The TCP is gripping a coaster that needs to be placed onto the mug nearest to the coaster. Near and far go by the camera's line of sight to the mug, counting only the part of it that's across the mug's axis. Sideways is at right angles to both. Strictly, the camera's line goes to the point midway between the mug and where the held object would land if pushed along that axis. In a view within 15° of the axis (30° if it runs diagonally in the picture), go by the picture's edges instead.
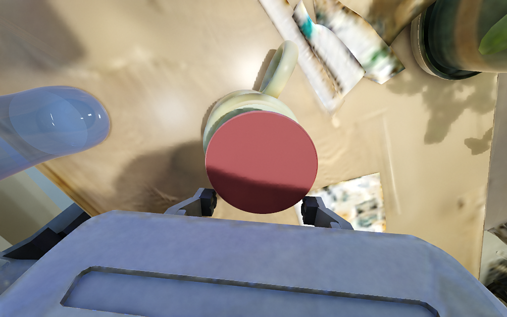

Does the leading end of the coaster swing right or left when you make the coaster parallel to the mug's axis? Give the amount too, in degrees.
11 degrees left
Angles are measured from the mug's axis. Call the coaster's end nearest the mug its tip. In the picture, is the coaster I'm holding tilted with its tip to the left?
No
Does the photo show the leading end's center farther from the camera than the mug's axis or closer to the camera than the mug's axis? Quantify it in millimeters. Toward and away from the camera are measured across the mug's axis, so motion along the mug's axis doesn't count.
4 mm farther
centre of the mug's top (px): (254, 147)
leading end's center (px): (260, 166)
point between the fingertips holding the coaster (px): (258, 197)
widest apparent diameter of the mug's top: 96 px
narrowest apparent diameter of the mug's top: 89 px
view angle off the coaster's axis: 25 degrees
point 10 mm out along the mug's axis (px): (255, 150)
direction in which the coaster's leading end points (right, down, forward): [0.08, -0.38, 0.92]
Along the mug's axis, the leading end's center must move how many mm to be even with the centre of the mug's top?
Can't tell exactly at this size: roughly 31 to 50 mm. A closer look would settle it.
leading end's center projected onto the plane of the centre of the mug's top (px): (254, 151)
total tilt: 12 degrees
